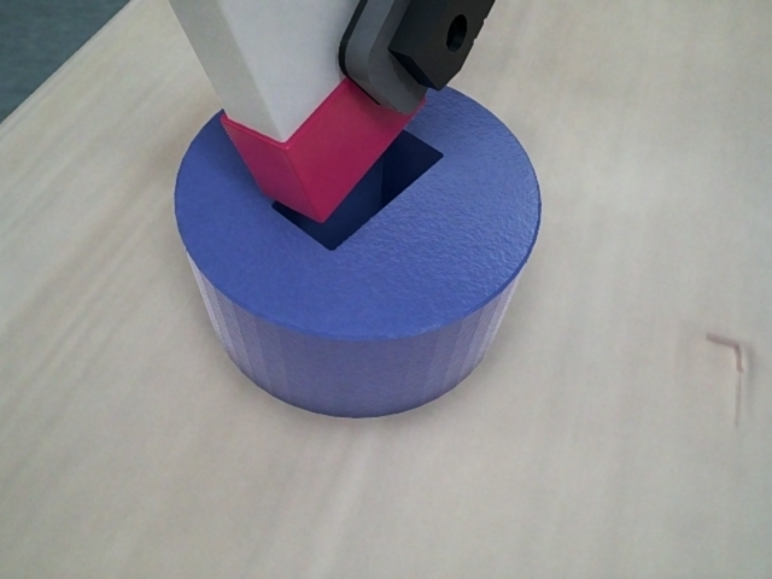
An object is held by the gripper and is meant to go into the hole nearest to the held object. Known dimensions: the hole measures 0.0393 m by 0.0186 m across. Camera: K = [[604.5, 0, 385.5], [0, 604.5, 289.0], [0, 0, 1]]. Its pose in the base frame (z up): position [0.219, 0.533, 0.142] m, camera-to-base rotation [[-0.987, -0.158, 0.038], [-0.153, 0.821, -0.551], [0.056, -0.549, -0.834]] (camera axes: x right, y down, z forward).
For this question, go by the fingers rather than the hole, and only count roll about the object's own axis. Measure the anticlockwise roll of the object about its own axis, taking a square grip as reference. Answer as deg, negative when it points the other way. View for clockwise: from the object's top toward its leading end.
0

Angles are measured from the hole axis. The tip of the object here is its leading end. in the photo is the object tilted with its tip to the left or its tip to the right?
right

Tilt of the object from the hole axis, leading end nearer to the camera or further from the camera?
further

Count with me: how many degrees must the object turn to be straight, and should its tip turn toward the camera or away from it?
3 degrees, toward the camera.

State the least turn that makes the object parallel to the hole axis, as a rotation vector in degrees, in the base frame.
[5, -14, 0]

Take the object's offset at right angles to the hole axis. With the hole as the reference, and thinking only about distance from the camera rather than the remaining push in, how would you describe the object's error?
Further from the camera than the target

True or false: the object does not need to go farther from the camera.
True

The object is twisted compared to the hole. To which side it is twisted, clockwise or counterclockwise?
Counterclockwise

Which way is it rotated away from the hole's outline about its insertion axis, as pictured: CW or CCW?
CCW

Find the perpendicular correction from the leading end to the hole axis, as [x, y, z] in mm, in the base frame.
[-3.8, 1.9, 0.0]

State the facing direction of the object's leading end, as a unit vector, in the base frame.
[-0.25, -0.09, -0.97]

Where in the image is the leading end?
[346, 146]

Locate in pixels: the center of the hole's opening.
[361, 179]

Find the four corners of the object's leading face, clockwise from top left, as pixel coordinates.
[366, 78], [428, 100], [322, 225], [261, 193]

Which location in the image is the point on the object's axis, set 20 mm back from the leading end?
[319, 73]

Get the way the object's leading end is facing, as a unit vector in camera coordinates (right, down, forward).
[0.20, 0.49, 0.85]

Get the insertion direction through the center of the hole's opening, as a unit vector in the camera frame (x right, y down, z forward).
[-0.06, 0.55, 0.83]

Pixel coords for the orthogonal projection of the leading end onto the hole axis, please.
[361, 155]

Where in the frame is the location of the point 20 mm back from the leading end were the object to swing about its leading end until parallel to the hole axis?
[346, 68]

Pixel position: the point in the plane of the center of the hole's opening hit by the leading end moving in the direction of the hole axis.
[346, 170]
